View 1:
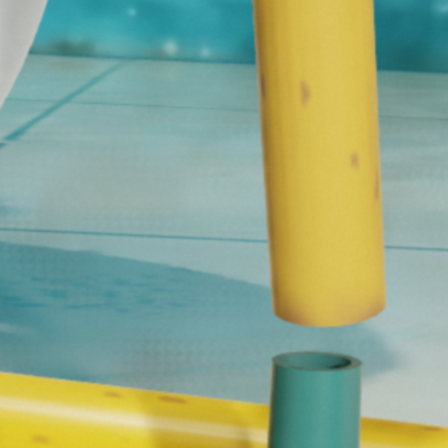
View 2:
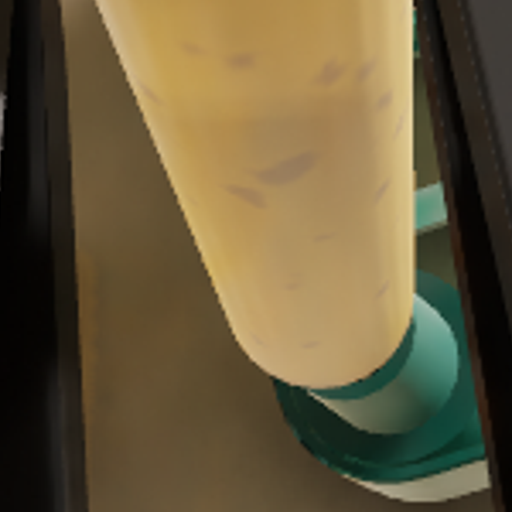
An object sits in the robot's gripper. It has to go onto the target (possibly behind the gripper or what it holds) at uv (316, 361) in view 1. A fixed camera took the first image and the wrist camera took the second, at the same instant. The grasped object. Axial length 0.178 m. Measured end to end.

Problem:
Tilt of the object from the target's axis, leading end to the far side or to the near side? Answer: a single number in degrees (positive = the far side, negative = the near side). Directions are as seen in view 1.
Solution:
11
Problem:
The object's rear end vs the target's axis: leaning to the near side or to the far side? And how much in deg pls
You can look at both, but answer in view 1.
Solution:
Near side, 11°
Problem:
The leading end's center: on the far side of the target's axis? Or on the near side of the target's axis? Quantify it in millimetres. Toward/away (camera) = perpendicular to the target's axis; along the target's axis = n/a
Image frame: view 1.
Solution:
0 mm
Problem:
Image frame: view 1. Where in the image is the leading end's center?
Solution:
(329,305)
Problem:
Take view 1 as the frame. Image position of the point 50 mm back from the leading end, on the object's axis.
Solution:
(313,17)
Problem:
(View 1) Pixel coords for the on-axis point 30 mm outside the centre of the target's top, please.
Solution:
(323,187)
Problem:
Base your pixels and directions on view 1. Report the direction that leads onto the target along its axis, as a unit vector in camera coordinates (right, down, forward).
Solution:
[-0.05, 0.97, 0.22]
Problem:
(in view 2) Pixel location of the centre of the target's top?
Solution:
(344,329)
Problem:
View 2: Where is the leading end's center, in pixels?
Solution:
(319,295)
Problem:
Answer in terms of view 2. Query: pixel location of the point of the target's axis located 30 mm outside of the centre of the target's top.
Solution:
(272,273)
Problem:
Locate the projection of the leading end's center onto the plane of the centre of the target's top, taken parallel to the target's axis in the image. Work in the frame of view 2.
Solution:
(341,312)
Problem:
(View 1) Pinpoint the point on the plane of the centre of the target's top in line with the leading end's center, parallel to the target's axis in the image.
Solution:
(327,362)
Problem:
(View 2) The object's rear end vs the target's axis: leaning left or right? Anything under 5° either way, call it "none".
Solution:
Right
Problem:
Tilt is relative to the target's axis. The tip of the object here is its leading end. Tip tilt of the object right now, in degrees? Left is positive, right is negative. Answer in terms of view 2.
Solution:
+12°
